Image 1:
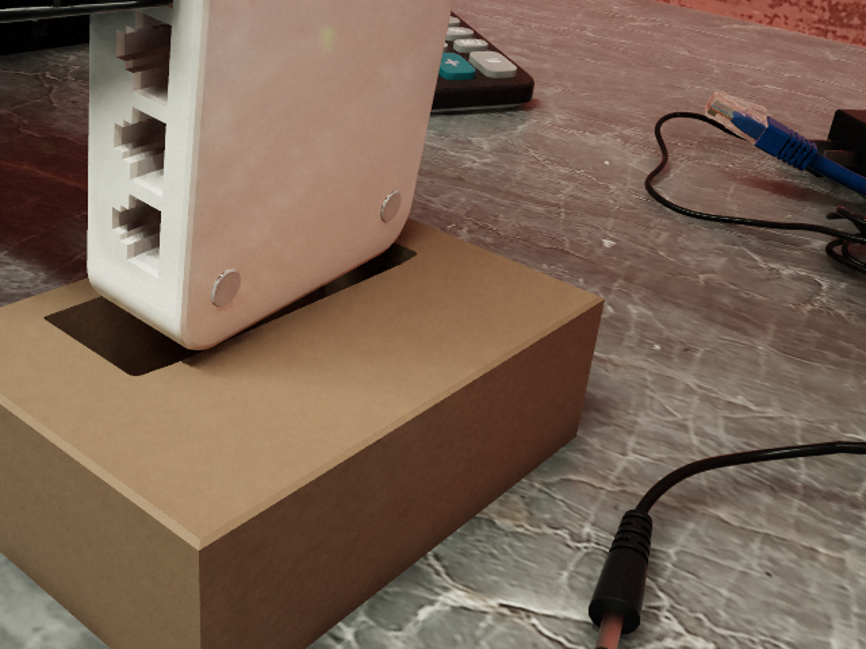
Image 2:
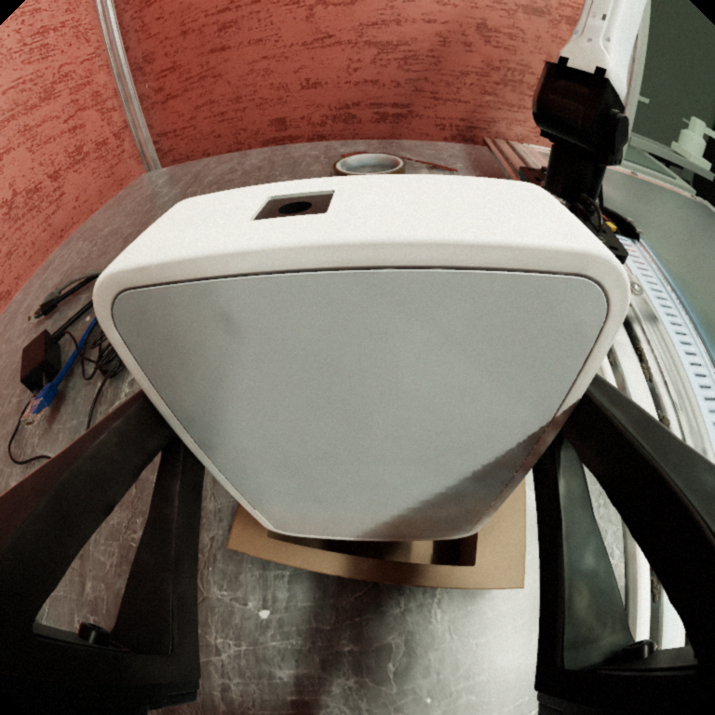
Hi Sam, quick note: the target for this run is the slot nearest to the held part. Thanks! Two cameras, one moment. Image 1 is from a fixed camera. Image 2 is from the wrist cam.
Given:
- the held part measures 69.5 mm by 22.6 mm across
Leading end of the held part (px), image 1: (263, 274)
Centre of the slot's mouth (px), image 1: (250, 283)
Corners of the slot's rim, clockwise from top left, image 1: (40, 317), (330, 214), (422, 254), (137, 379)
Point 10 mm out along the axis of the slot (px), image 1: (250, 237)
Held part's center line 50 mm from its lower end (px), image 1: (293, 22)
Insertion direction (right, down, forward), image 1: [-0.10, 0.87, 0.48]
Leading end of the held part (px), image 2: (371, 511)
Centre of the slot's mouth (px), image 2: (374, 520)
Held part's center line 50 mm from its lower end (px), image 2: (365, 440)
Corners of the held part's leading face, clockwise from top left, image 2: (291, 479), (455, 481), (460, 539), (282, 535)
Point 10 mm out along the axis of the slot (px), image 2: (373, 514)
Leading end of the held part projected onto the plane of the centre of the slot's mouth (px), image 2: (372, 513)
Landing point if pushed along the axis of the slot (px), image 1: (263, 285)

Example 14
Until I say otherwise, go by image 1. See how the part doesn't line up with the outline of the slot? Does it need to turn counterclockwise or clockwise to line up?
clockwise

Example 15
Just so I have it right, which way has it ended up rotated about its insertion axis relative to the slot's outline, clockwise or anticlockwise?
Anticlockwise

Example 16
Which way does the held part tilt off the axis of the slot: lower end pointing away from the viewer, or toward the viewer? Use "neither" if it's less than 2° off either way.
Away

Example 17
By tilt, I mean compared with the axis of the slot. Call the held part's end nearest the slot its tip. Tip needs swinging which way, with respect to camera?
Toward the camera.

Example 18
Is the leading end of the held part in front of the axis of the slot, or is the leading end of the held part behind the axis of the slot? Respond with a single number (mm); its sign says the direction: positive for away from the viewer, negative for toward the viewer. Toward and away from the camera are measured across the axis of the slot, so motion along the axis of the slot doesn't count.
-1.0

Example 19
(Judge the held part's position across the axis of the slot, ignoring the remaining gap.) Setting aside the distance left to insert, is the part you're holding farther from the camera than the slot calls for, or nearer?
Nearer

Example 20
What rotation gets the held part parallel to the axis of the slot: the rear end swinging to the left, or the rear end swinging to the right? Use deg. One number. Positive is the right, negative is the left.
-5

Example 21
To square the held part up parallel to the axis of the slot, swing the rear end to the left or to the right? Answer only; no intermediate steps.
Left
